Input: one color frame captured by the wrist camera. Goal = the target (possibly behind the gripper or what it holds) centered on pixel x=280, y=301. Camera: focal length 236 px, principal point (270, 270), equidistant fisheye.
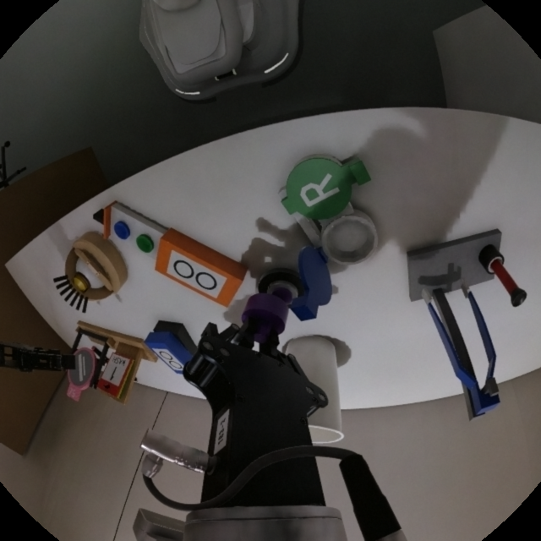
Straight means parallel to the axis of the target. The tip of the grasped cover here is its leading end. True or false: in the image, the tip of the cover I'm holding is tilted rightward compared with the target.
True
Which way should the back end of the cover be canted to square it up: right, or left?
It should be canted right.
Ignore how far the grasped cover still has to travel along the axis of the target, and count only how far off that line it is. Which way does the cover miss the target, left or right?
left
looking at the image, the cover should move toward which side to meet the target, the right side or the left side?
the right side
